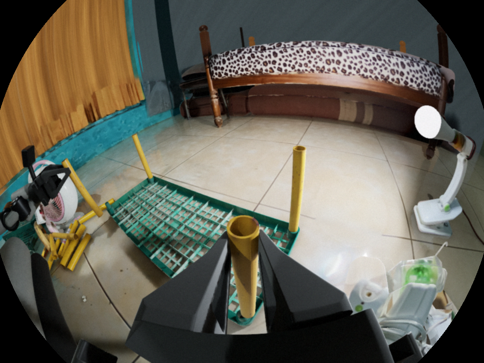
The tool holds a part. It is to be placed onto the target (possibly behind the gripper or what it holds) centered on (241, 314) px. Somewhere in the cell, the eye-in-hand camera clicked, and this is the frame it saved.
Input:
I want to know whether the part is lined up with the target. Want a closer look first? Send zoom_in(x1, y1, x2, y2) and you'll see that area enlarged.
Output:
zoom_in(200, 260, 300, 360)
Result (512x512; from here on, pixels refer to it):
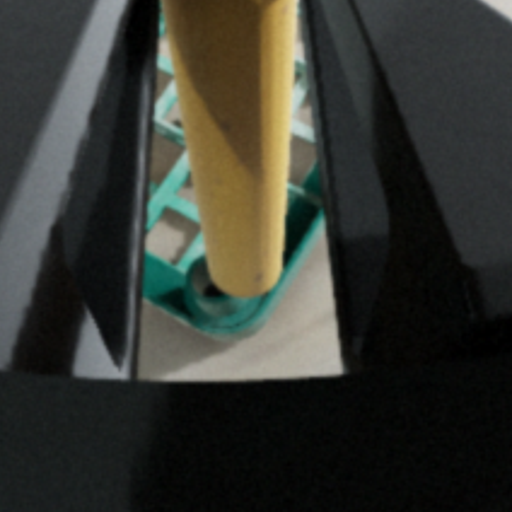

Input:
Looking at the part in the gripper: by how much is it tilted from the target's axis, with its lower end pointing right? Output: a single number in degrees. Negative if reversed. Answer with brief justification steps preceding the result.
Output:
Lower end at (245, 266)
50 mm back along its center line: (241, 208)
If it were straight, that would be at (224, 221)
The difference has a component of 17.7 px right
At about 4.47 px/mm, that's 17.7 / 4.47 = 4.0 mm
Its back end leans asin(4.0 / 50) = 5° that way, so its lower end points left
Final answer: -5

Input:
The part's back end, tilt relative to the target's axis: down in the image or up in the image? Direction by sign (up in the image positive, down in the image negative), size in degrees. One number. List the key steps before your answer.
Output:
Lower end at (245, 266)
50 mm back along its center line: (241, 208)
If it were straight, that would be at (224, 221)
The difference has a component of 12.1 px up in the image
At about 3.98 px/mm, that's 12.1 / 3.98 = 3.0 mm
Its back end leans asin(3.0 / 50) = 3° that way, so its lower end points down in the image
Final answer: 3
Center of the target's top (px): (213, 278)
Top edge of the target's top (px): (213, 252)
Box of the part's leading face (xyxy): [209, 234, 281, 298]
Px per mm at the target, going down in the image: 3.3
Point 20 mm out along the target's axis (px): (203, 263)
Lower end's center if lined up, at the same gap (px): (211, 275)
